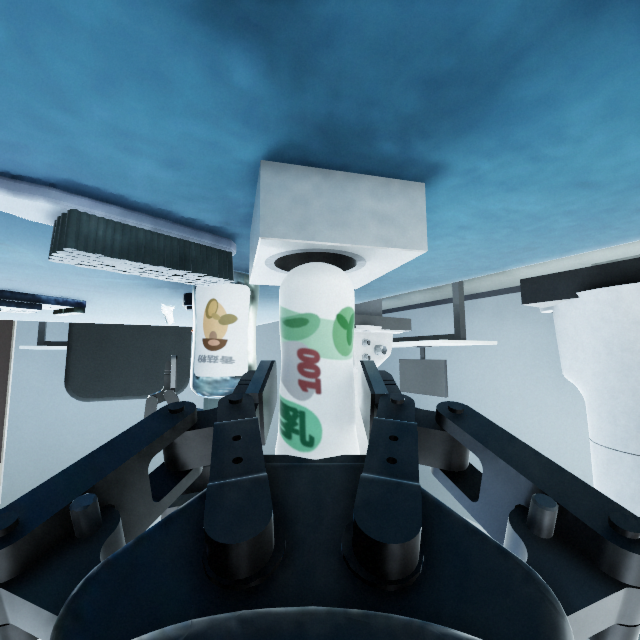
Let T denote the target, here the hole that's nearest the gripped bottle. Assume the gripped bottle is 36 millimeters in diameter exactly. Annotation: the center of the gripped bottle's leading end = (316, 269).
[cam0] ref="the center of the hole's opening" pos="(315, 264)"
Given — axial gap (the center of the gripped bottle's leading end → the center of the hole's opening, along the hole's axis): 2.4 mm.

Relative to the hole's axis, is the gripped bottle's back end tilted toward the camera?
Yes
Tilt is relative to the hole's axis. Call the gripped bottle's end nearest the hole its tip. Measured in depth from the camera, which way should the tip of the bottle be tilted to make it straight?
Toward the camera
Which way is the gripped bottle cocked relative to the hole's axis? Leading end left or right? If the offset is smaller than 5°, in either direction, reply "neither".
neither
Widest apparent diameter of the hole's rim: 83 px
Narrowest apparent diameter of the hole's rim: 23 px
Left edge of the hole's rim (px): (274, 264)
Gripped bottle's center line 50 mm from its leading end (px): (317, 371)
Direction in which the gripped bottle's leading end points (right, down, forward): [-0.01, -0.97, 0.25]
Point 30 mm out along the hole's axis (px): (315, 325)
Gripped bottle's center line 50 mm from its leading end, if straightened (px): (317, 372)
